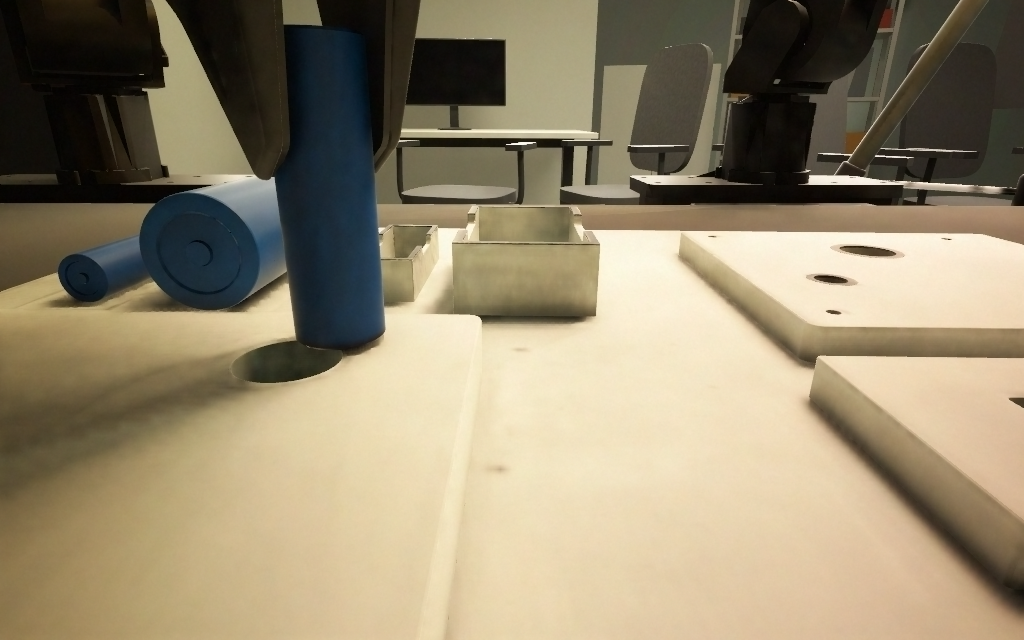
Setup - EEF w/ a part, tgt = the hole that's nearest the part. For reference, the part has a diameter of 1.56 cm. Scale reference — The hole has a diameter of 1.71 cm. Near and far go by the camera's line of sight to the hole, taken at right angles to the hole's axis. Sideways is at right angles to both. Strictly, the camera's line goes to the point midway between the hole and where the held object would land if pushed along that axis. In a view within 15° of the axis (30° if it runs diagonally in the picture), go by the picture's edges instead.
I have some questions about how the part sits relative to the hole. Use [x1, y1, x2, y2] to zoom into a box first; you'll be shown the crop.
[0, 0, 580, 580]
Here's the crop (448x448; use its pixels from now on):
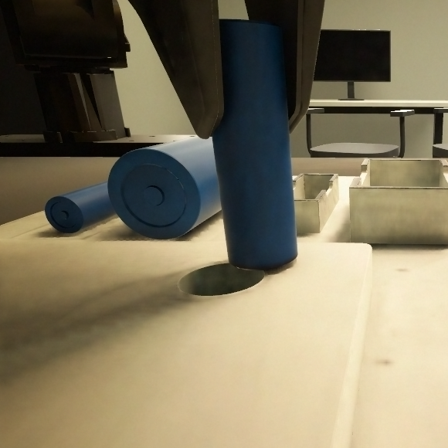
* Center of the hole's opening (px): (222, 277)
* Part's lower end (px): (264, 257)
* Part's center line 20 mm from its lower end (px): (255, 172)
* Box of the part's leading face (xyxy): [228, 246, 298, 271]
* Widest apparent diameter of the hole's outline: 86 px
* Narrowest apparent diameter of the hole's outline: 30 px
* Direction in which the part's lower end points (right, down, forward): [-0.01, 0.93, 0.36]
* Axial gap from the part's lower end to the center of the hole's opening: 1.0 mm
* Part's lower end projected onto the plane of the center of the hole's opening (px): (264, 262)
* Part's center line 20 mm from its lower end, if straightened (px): (255, 172)
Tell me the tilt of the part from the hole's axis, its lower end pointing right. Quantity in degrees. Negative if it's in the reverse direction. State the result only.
0.1
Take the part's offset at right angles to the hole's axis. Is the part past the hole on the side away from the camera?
Yes
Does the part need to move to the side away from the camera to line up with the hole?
No
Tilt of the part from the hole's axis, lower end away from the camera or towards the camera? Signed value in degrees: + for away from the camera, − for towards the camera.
1.2
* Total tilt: 1.2°
